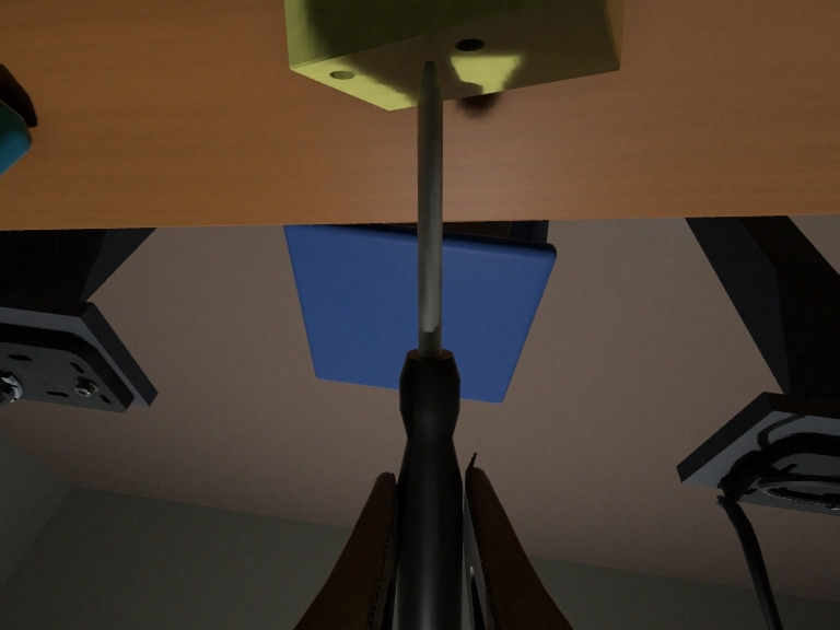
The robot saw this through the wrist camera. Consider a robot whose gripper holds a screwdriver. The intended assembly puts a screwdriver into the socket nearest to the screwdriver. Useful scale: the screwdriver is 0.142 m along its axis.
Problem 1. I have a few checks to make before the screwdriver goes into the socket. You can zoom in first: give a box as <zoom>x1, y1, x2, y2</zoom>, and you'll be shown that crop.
<zoom>280, 0, 540, 260</zoom>
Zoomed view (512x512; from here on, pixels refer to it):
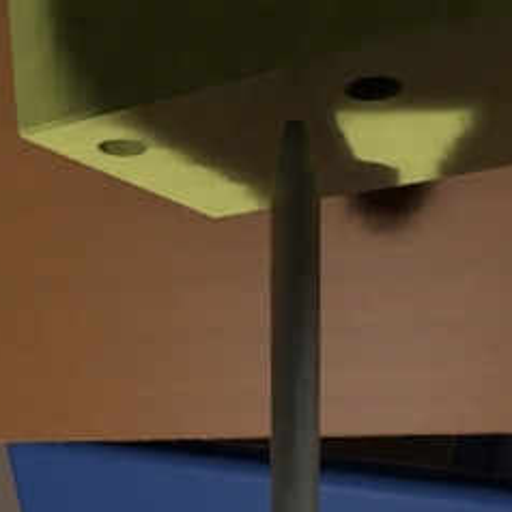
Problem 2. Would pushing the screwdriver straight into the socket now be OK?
Not yet. Move the screwdriver 7.3 mm right. Then slide it straight in.
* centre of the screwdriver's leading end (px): [295, 124]
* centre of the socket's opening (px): [373, 89]
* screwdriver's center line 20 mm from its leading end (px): [295, 346]
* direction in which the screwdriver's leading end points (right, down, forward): [0.00, -0.98, -0.20]
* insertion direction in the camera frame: [-0.02, -0.98, -0.21]
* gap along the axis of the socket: 2.7 mm
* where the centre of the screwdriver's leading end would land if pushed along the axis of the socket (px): [294, 92]
